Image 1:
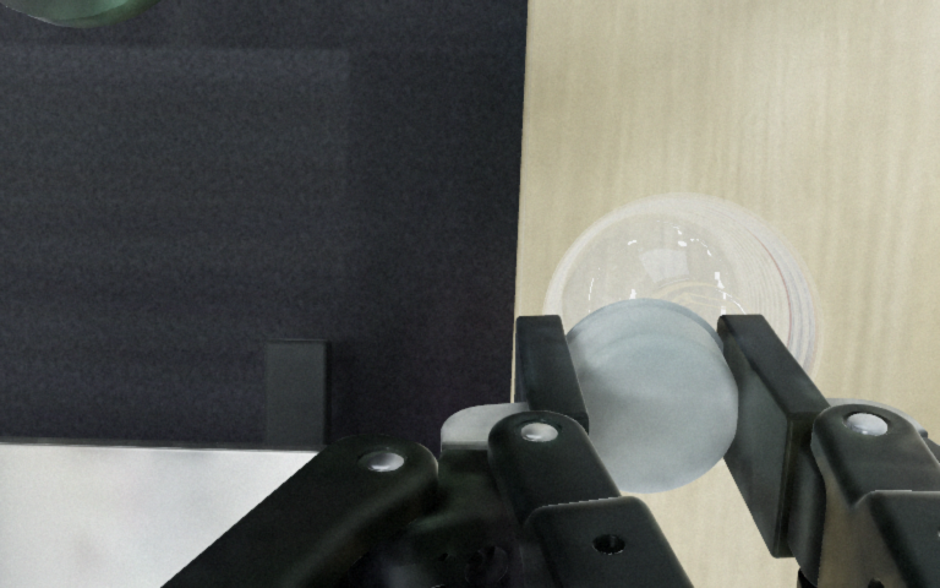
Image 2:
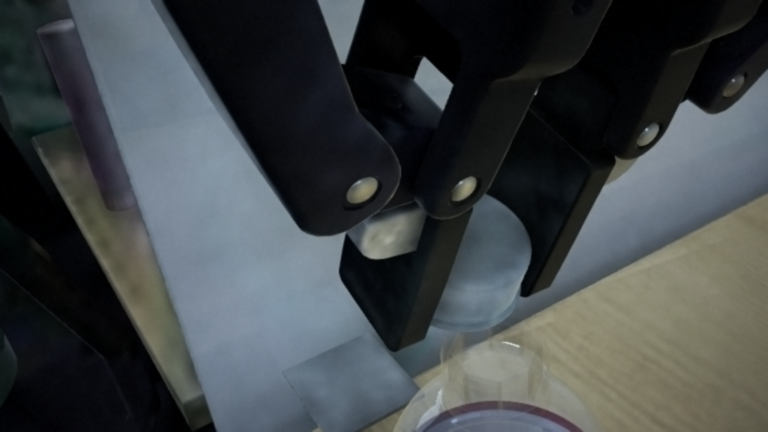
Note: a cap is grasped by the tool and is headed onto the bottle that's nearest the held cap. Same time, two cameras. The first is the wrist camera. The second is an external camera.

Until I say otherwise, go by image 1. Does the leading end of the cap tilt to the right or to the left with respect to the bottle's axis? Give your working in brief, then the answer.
Leading end at (638, 382)
10 mm back along its center line: (649, 412)
If it were straight, that would be at (640, 391)
The difference has a component of 9.0 px to the right
At about 6.75 px/mm, that's 9.0 / 6.75 = 1.3 mm
Its rear end leans asin(1.3 / 10) = 7° that way, so its leading end points to the left
So: Left
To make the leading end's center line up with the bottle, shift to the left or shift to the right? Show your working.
Leading end at (638, 382), bottle at (699, 353)
Gap along the axis ≈ 30.2 mm
Pushed straight on, it lands at (632, 362)
Its miss has a component of 67.0 px to the left
Scale that way ≈ 5.45 px/mm
Offset = 67.0 / 5.45 = 12.3 mm
So: Right
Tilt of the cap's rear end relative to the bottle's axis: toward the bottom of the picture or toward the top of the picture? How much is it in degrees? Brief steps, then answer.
Leading end at (638, 382)
10 mm back along its center line: (649, 412)
If it were straight, that would be at (640, 391)
The difference has a component of 21.6 px toward the bottom of the picture
At about 6.64 px/mm, that's 21.6 / 6.64 = 3.3 mm
Its rear end leans asin(3.3 / 10) = 19° that way, so its leading end points toward the top of the picture
So: 19° down
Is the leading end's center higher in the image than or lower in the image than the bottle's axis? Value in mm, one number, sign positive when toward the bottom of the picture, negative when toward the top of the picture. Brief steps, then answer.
Leading end at (638, 382), bottle at (699, 353)
Gap along the axis ≈ 30.2 mm
Pushed straight on, it lands at (632, 362)
Its miss has a component of 9.5 px toward the bottom of the picture
Scale that way ≈ 5.36 px/mm
Offset = 9.5 / 5.36 = 1.8 mm
So: +1.8
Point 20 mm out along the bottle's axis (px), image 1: (710, 365)
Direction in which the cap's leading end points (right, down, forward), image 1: [-0.02, -0.37, 0.93]
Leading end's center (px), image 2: (448, 273)
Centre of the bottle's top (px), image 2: (494, 350)
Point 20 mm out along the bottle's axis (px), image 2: (491, 283)
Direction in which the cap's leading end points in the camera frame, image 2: [-0.18, 0.70, 0.69]
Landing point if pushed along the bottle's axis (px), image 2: (457, 379)
